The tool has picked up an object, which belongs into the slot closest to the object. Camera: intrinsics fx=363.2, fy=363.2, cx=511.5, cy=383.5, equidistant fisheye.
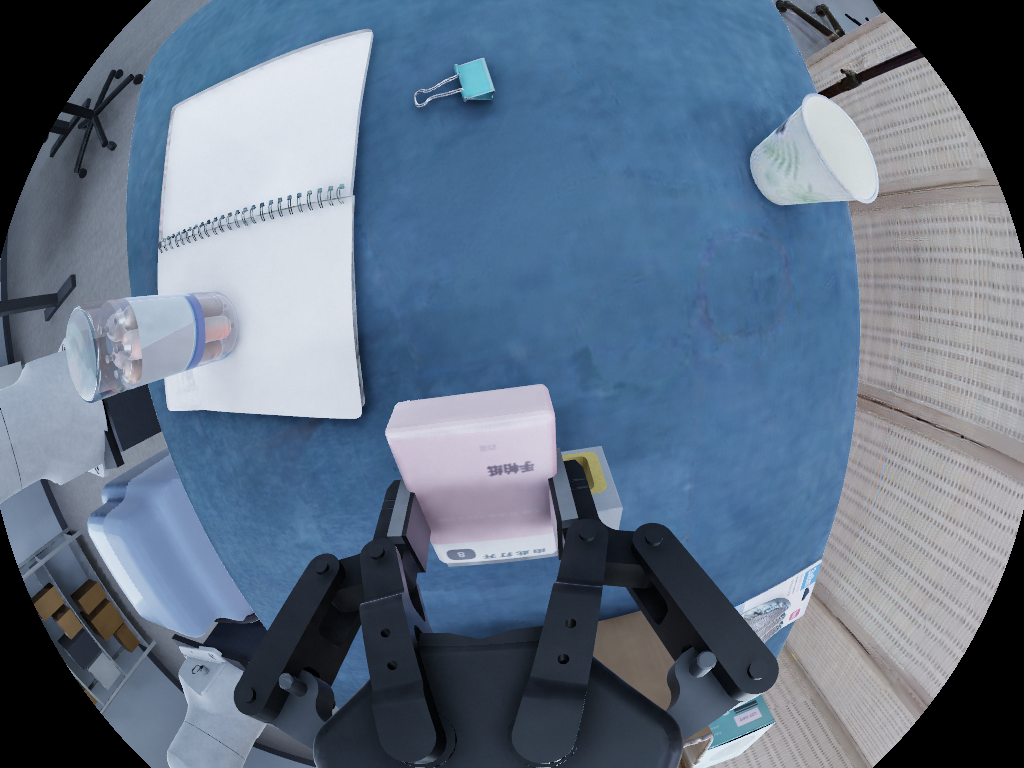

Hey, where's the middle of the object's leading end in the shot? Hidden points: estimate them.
(498, 542)
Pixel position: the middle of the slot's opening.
(538, 479)
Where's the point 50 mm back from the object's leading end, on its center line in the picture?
(479, 462)
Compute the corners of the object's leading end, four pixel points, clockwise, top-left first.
(445, 529), (551, 518), (558, 554), (442, 565)
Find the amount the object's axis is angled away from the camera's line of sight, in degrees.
36°
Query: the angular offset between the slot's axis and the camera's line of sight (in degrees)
40°
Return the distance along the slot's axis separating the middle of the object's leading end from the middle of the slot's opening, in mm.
1.2 mm
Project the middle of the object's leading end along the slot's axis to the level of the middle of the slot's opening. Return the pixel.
(499, 544)
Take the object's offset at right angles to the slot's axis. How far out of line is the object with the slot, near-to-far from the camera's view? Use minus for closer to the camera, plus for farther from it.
-34.9 mm
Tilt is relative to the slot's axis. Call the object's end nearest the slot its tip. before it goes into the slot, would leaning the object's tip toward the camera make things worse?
yes
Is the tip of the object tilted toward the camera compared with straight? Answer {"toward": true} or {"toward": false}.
{"toward": true}
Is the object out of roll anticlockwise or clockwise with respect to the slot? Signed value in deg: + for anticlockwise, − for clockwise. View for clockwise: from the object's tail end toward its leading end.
0
